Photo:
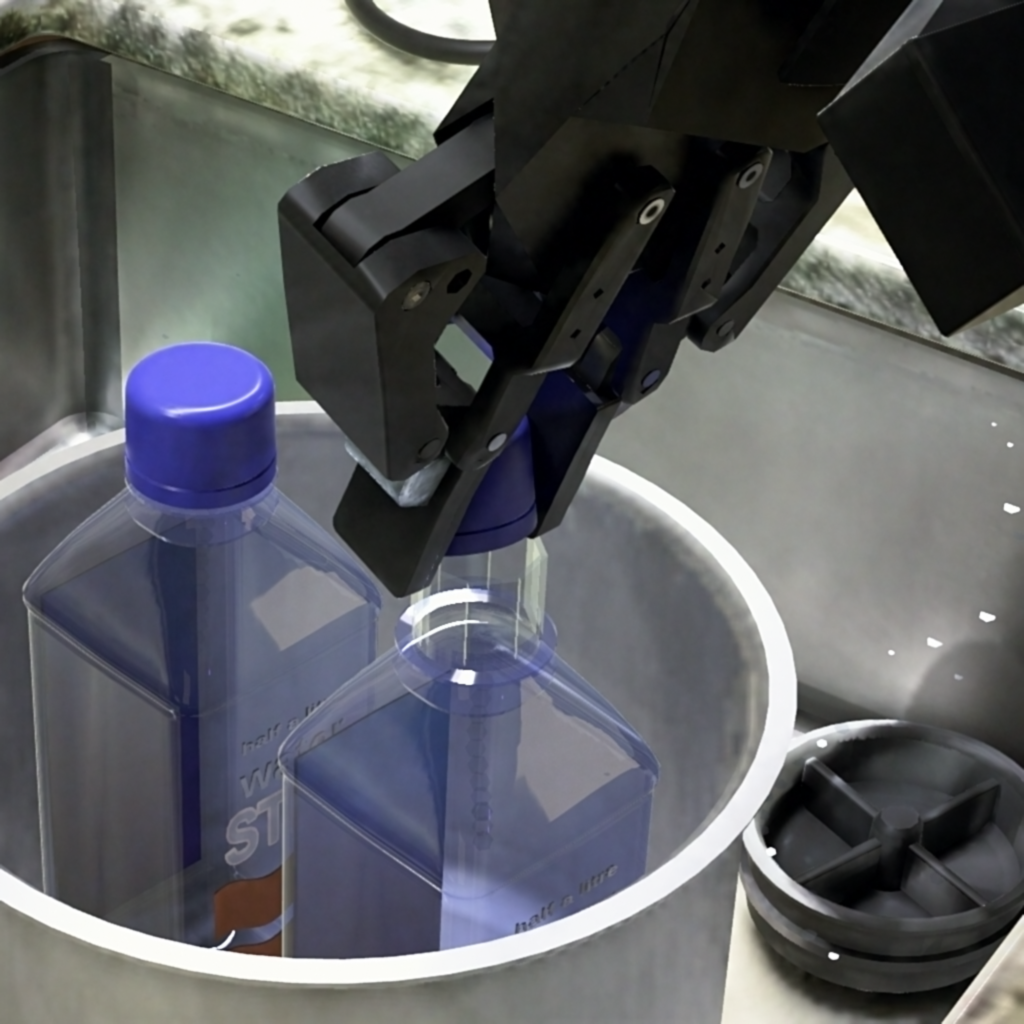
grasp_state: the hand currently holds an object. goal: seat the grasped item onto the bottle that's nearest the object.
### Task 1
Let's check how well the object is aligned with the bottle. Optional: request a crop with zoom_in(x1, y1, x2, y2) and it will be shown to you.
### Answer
zoom_in(260, 320, 560, 620)
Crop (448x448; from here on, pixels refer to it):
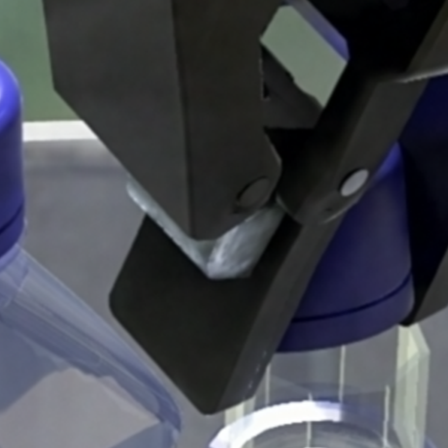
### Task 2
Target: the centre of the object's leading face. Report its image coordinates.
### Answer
[290, 307]
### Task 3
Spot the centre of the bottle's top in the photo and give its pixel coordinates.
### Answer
[328, 338]
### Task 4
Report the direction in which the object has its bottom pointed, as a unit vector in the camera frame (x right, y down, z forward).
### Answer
[0.05, 0.93, 0.36]
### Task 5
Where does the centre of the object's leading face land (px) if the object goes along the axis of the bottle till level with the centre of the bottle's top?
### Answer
[288, 346]
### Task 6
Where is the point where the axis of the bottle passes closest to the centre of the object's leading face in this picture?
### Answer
[330, 299]
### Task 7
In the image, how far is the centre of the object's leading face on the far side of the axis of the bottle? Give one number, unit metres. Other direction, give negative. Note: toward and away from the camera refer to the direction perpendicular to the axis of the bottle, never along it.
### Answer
-0.0020
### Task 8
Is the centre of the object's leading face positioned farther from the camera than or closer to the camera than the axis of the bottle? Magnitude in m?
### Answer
Closer, 0.0020 m
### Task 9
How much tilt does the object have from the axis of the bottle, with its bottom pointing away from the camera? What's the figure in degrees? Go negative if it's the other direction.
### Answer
-14
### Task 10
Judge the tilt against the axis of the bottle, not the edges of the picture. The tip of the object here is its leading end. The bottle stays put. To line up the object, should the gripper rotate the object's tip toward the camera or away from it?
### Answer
Rotate the tip 14° away from the camera.
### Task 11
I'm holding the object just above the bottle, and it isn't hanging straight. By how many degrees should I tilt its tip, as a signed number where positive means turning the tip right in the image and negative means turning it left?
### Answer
-6°
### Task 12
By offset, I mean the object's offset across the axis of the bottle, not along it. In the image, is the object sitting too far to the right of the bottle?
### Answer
No
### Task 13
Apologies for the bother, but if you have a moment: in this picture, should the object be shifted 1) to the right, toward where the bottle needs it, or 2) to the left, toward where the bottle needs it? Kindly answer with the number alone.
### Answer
1
